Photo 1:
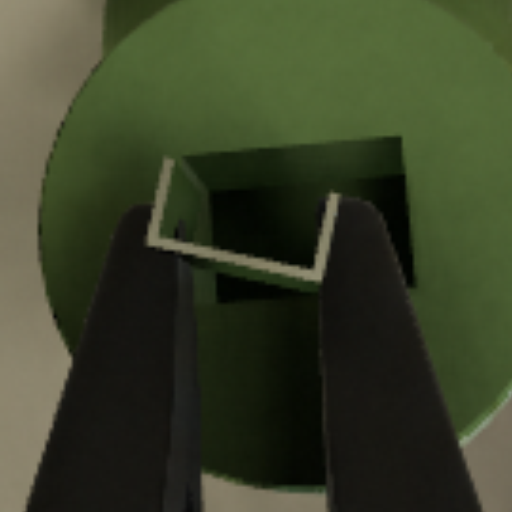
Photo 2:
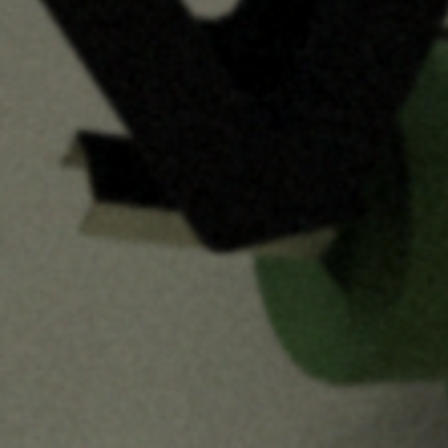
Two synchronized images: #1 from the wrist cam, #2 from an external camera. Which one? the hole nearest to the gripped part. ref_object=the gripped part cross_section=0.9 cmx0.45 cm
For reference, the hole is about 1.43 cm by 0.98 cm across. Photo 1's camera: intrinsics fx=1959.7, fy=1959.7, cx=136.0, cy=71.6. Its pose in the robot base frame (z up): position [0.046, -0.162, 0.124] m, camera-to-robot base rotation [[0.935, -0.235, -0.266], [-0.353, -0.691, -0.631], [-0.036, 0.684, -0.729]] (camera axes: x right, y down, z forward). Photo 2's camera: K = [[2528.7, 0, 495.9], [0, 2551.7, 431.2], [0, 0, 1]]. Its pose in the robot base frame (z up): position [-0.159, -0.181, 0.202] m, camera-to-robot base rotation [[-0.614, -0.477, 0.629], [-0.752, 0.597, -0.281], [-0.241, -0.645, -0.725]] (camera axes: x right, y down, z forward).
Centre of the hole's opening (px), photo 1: (296, 220)
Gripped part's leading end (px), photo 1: (257, 244)
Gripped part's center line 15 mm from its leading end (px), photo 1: (249, 230)
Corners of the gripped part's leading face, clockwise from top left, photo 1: (194, 194), (335, 224), (320, 294), (179, 264)
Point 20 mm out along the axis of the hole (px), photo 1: (267, 167)
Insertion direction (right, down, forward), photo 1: [0.16, 0.22, 0.96]
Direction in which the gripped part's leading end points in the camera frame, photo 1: [0.09, 0.14, 0.99]
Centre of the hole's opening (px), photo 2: (326, 212)
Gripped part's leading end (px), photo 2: (317, 211)
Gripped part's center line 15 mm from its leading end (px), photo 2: (177, 194)
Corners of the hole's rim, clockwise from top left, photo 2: (308, 132), (369, 208), (344, 294), (285, 217)
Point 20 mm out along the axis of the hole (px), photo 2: (140, 213)
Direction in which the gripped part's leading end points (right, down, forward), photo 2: [0.84, 0.06, 0.53]
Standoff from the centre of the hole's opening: 2.6 mm
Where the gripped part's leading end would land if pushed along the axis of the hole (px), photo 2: (340, 211)
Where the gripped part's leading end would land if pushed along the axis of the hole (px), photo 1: (261, 249)
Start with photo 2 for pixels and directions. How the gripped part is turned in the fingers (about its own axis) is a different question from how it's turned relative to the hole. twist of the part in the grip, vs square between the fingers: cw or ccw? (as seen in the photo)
cw
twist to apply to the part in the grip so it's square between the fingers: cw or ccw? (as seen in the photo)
ccw
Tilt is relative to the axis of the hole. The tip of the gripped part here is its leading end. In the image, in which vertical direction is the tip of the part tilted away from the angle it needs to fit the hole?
Down
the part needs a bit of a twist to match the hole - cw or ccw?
ccw
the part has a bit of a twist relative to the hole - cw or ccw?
cw
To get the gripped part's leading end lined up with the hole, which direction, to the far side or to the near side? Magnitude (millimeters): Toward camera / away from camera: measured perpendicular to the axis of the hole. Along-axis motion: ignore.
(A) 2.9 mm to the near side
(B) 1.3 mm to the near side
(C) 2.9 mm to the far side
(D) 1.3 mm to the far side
C
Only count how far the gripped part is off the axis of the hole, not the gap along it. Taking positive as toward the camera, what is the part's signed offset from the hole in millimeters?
+2.9 mm
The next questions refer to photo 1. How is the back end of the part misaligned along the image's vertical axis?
Tilted down
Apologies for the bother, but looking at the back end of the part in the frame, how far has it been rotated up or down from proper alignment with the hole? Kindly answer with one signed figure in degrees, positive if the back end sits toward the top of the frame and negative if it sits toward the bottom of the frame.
-5°
